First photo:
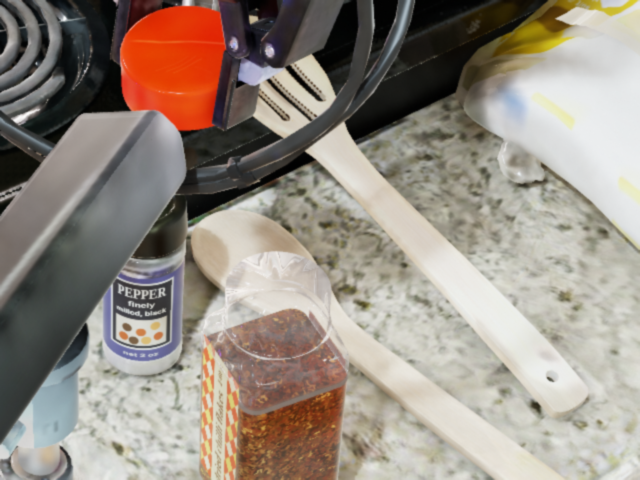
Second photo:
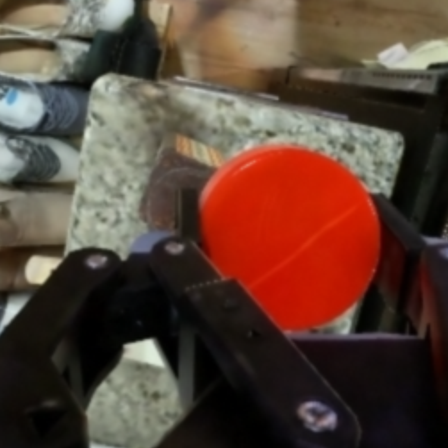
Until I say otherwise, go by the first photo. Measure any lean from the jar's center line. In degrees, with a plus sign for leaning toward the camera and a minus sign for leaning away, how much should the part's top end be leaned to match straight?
-4.9°
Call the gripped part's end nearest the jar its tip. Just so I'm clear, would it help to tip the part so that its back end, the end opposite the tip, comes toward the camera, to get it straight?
No
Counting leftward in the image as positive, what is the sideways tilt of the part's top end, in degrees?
3.8°
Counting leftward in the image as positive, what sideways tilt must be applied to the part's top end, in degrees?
-3.8°
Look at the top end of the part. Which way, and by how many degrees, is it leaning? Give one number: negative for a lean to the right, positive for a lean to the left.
+3.8°
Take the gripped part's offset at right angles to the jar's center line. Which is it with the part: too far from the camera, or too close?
Too close to the camera, 8.9 mm.
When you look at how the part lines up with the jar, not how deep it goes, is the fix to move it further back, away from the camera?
Yes
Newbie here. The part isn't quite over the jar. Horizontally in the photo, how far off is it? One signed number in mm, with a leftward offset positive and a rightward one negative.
+45.8 mm
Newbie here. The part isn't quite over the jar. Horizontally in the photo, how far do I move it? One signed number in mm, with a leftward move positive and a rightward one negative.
-45.8 mm
